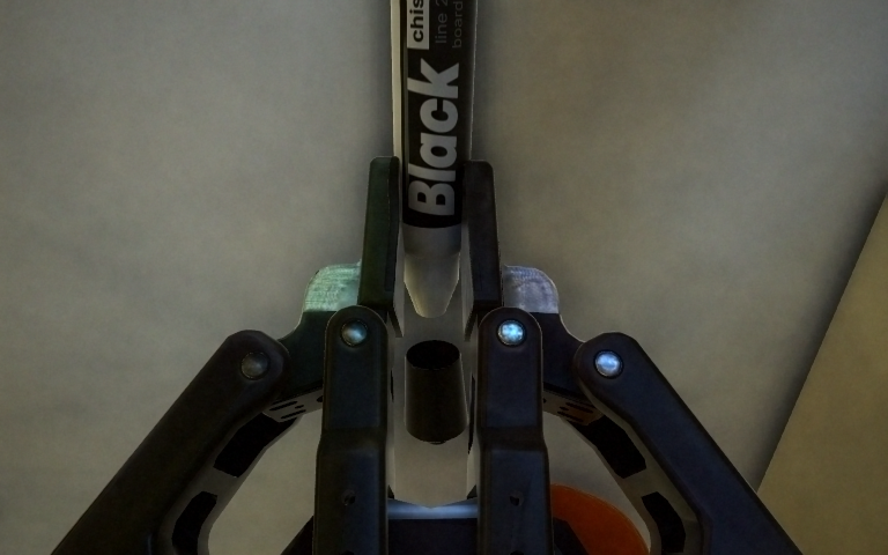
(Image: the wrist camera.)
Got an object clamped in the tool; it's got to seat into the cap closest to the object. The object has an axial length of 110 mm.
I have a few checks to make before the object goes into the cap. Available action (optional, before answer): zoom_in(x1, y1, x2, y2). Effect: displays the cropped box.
zoom_in(300, 130, 590, 420)
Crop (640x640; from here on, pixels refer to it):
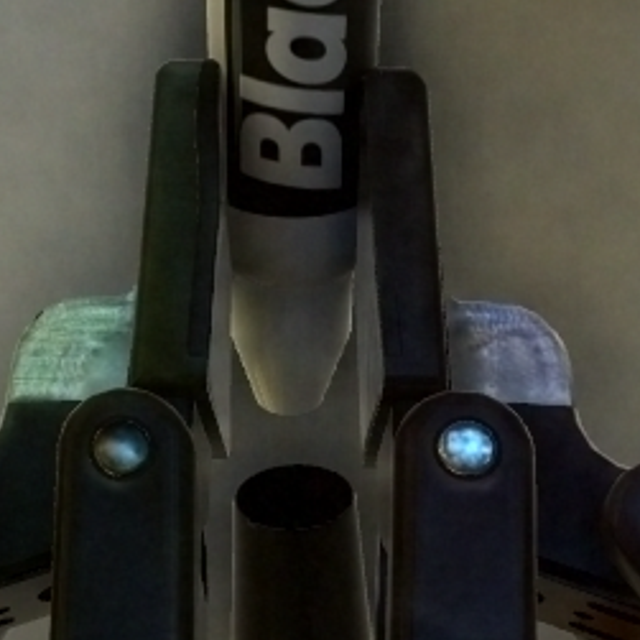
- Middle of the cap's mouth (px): [294, 496]
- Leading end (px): [289, 397]
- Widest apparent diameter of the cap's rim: 115 px
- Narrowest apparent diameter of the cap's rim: 64 px
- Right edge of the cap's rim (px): [352, 492]
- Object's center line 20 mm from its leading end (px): [291, 248]
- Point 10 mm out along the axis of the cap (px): [290, 427]
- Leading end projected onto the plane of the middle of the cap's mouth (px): [294, 497]
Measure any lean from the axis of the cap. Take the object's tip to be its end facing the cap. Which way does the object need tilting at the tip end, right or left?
Right
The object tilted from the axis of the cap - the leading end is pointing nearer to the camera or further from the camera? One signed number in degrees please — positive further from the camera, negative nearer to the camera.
3
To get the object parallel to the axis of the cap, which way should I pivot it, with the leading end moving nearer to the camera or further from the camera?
Nearer
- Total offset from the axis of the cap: 0 mm
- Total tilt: 4°
